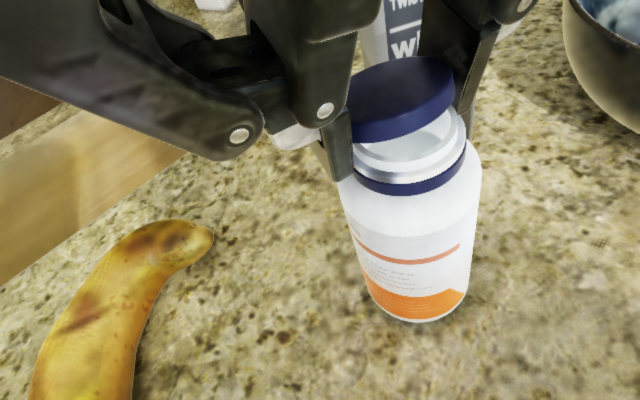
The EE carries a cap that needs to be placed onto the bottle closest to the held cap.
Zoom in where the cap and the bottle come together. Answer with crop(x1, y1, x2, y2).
crop(240, 0, 500, 260)
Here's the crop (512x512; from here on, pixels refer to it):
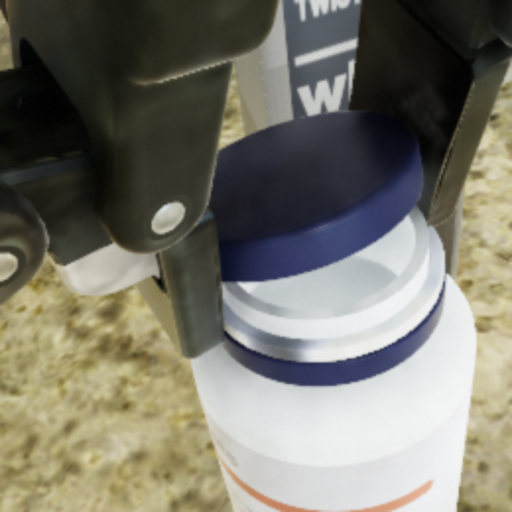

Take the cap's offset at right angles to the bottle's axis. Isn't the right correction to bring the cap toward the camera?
Yes

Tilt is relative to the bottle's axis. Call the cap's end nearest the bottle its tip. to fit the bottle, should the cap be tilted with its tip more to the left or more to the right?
left

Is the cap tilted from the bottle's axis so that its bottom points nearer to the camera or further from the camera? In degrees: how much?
11° nearer

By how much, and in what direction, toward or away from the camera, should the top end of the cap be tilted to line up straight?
11° toward the camera

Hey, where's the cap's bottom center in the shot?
(293, 209)

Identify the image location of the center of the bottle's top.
(318, 242)

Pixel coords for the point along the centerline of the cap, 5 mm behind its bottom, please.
(284, 180)

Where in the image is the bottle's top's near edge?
(327, 319)

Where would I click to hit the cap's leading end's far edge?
(292, 155)

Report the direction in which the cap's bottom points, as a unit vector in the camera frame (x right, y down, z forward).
[0.35, 0.73, 0.58]

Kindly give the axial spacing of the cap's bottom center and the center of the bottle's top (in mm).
6.1

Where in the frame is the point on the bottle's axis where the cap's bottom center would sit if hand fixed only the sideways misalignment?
(315, 212)

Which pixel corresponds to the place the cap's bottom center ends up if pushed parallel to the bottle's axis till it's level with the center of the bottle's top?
(296, 239)
